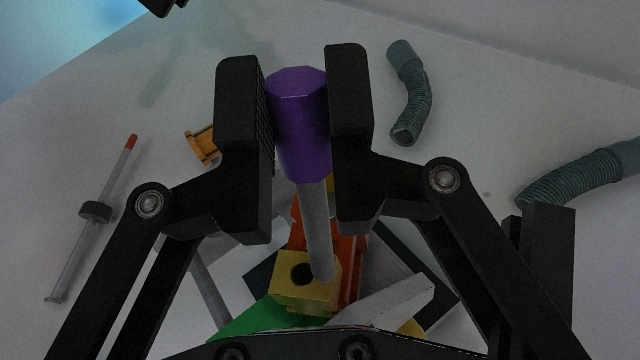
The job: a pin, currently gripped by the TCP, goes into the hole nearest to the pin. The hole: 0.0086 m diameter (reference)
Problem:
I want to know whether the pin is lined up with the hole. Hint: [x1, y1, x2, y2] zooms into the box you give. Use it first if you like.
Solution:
[240, 210, 390, 360]
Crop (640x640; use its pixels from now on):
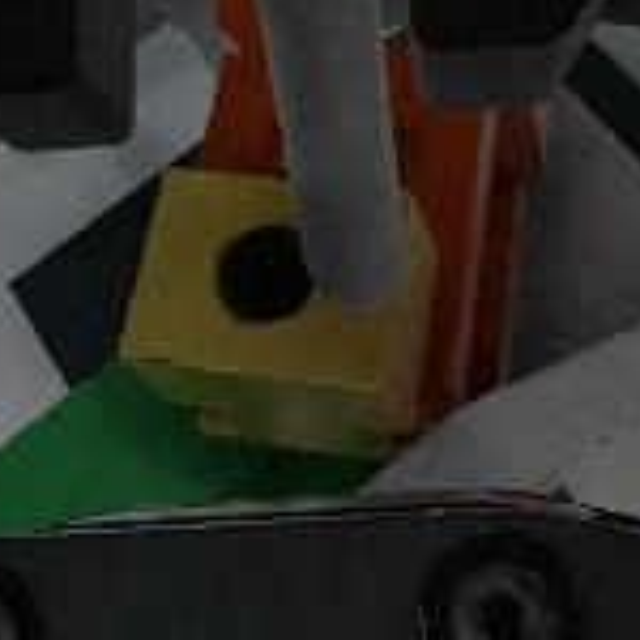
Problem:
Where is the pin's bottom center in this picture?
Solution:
(360, 285)
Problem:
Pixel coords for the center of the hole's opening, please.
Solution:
(265, 272)
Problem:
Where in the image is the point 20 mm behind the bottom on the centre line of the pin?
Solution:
(338, 140)
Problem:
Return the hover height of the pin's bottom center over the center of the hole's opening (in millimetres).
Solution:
6.6
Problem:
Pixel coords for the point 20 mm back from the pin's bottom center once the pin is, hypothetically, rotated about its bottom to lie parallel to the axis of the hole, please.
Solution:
(305, 188)
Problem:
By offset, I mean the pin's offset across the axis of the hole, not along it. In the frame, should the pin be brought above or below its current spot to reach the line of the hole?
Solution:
Above
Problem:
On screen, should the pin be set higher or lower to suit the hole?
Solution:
higher
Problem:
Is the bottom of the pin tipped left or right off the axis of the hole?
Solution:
Left
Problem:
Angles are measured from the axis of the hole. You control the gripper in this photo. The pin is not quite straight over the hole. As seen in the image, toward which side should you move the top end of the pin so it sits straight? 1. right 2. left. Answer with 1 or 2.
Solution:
2
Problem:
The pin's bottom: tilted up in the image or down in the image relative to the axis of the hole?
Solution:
Down
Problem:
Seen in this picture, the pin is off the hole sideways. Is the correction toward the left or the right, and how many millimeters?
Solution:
Toward the left, 9.9 mm
